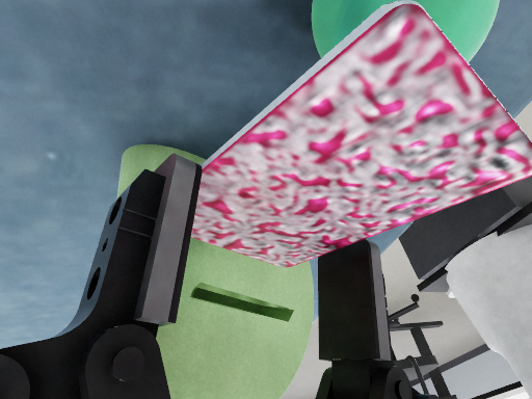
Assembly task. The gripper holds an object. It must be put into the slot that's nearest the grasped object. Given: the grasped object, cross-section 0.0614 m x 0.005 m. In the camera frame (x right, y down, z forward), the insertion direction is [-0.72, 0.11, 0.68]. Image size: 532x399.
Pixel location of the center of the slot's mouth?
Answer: (249, 304)
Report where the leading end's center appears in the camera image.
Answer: (225, 244)
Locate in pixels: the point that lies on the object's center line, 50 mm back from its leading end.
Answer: (334, 184)
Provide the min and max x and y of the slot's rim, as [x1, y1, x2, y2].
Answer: [190, 284, 293, 320]
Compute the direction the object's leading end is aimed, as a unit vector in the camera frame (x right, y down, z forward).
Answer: [-0.64, 0.39, 0.66]
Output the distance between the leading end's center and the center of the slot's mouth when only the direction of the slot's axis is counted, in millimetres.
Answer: 20.5 mm
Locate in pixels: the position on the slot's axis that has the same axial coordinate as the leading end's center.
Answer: (284, 308)
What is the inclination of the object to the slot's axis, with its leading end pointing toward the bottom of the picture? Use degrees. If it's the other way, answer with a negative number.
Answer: 16
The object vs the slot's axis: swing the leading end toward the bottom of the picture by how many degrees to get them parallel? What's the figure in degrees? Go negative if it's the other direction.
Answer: -16
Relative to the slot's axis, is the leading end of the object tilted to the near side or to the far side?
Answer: Far side
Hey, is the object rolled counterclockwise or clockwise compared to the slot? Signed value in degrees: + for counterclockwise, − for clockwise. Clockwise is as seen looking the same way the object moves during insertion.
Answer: 0
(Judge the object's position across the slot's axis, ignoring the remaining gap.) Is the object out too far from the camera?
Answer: No
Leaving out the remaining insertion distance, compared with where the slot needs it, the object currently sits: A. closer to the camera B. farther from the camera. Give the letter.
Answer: A
